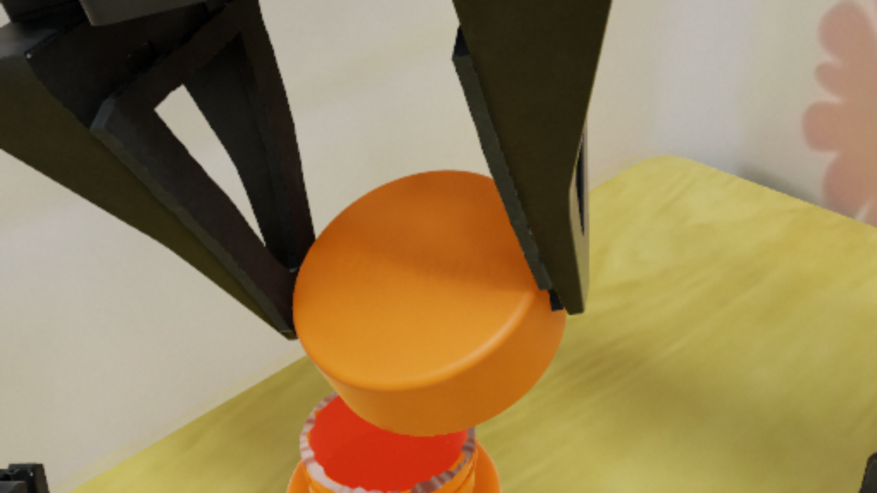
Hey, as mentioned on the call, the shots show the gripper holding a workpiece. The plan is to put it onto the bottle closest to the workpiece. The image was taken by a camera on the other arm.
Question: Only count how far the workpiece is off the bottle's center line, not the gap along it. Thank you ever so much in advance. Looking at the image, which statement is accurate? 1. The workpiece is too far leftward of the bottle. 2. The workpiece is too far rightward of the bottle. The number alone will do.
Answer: 2
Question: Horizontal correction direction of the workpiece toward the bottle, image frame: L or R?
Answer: L
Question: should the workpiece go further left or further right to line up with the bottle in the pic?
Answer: further left
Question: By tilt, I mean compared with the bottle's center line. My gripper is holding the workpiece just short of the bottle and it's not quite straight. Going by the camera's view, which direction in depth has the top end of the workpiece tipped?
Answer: Toward the camera
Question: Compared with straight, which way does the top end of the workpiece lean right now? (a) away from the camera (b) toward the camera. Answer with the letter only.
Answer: b
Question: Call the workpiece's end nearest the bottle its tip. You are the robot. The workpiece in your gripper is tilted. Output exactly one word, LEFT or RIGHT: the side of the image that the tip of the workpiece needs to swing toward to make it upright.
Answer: LEFT
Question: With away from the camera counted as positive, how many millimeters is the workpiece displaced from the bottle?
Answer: -7.4 mm
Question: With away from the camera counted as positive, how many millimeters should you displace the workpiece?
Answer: 7.4 mm
